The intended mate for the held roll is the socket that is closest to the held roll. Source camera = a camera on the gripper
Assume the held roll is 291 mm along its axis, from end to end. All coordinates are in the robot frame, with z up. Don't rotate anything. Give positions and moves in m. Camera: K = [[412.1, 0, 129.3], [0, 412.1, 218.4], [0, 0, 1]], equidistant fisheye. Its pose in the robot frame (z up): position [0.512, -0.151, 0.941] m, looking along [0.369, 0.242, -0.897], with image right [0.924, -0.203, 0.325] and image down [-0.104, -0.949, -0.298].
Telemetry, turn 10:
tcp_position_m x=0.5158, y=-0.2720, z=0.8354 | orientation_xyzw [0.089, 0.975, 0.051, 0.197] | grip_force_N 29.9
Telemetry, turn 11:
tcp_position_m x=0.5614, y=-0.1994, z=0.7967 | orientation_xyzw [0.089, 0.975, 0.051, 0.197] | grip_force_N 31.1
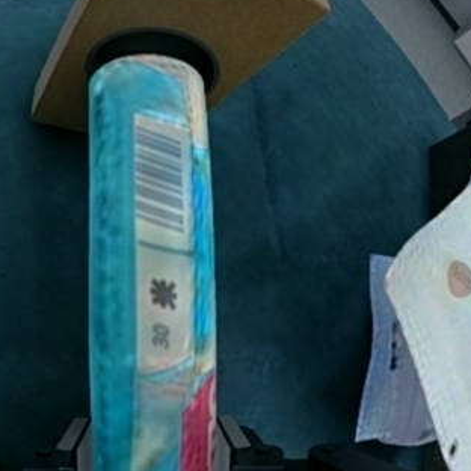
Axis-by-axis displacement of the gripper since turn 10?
x=0.0456, y=0.0726, z=-0.0387
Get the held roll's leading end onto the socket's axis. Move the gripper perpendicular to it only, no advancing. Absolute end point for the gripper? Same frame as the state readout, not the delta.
x=0.5636, y=-0.2000, z=0.7972
